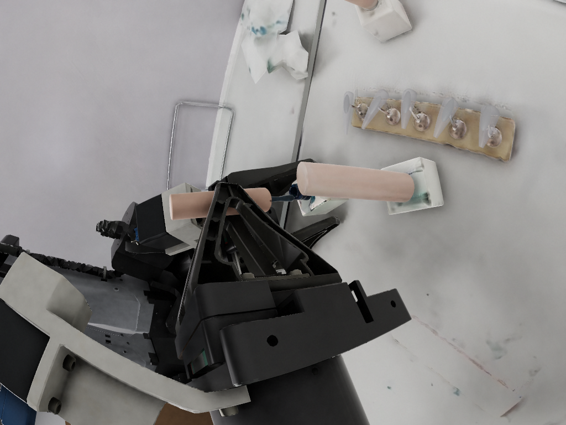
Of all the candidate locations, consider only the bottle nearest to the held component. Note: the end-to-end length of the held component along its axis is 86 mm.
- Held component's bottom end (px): [293, 197]
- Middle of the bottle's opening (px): [293, 191]
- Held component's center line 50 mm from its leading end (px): [229, 202]
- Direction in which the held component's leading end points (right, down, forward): [0.76, -0.09, 0.65]
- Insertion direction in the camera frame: [0.80, -0.07, 0.60]
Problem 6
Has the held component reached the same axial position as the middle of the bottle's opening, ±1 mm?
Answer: No
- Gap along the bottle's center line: 5.2 mm
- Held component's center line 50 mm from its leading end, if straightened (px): [227, 201]
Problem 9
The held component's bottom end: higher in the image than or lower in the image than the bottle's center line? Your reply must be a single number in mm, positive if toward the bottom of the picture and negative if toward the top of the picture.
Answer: 4.4
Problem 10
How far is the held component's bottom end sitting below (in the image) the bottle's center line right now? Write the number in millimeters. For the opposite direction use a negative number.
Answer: 4.4
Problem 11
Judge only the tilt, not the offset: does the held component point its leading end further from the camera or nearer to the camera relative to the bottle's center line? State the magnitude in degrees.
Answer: Further, 3°
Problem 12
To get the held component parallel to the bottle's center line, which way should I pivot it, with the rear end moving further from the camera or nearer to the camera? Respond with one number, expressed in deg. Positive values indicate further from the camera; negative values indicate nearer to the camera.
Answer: 3
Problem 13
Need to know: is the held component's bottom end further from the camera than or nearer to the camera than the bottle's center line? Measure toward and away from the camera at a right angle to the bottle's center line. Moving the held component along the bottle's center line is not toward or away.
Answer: Nearer
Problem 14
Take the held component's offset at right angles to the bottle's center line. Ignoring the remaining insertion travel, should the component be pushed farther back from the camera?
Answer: Yes.
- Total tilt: 4°
